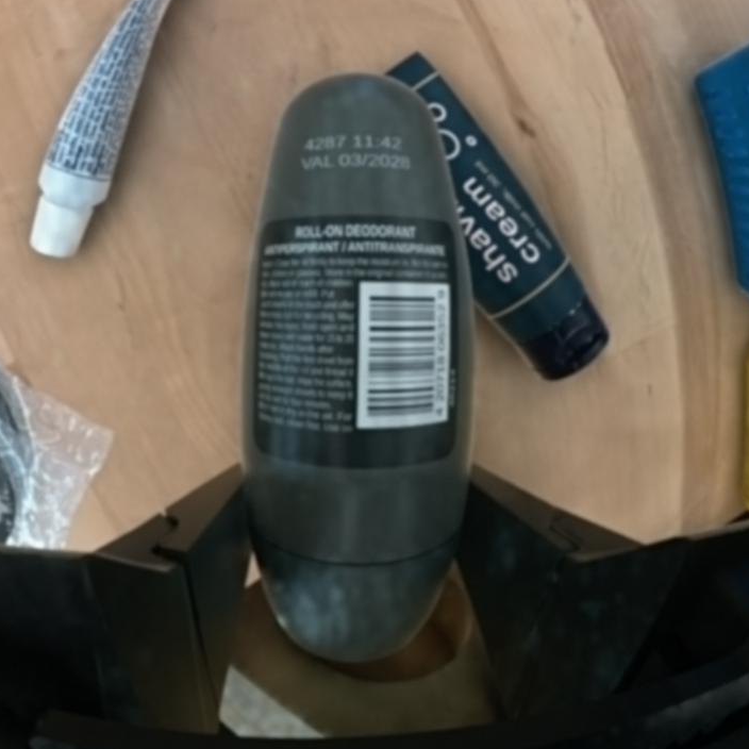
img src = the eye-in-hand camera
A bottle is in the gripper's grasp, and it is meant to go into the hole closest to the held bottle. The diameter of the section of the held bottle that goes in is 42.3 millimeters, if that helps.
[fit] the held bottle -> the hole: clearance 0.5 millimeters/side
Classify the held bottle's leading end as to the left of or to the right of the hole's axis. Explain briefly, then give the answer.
Leading end at (351, 618), hole at (383, 610)
Gap along the axis ≈ 2.2 mm
Pushed straight in, it lands at (351, 624)
Its miss has a component of 31.6 px left
Scale that way ≈ 4.17 px/mm
Offset = 31.6 / 4.17 = 7.6 mm
=> Left

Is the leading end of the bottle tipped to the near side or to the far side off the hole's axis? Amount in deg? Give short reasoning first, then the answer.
If it were straight, the bottle would be seen about 42° from end-on
It's seen about 50° from end-on
Its tail end leans 50 - 42 = 8° to the far side, so its leading end points to the near side
=> 8 degrees to the near side

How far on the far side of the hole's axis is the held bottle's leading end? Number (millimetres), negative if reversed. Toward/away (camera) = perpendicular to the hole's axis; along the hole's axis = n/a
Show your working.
Leading end at (351, 618), hole at (383, 610)
Gap along the axis ≈ 2.2 mm
Pushed straight in, it lands at (351, 624)
Its miss has a component of 15.7 px to the near side
Scale that way ≈ 3.02 px/mm
Offset = 15.7 / 3.02 = 5.2 mm
=> -5.2

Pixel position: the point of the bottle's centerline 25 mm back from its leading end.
(354, 527)

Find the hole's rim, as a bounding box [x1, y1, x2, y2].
[294, 554, 471, 682]

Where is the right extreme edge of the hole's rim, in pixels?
(471, 612)

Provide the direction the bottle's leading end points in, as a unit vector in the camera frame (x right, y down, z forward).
[0.01, 0.96, 0.28]

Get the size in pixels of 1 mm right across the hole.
4.1

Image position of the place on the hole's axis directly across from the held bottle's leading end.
(384, 604)

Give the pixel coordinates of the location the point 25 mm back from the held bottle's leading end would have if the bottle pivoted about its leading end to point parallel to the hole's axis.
(353, 536)
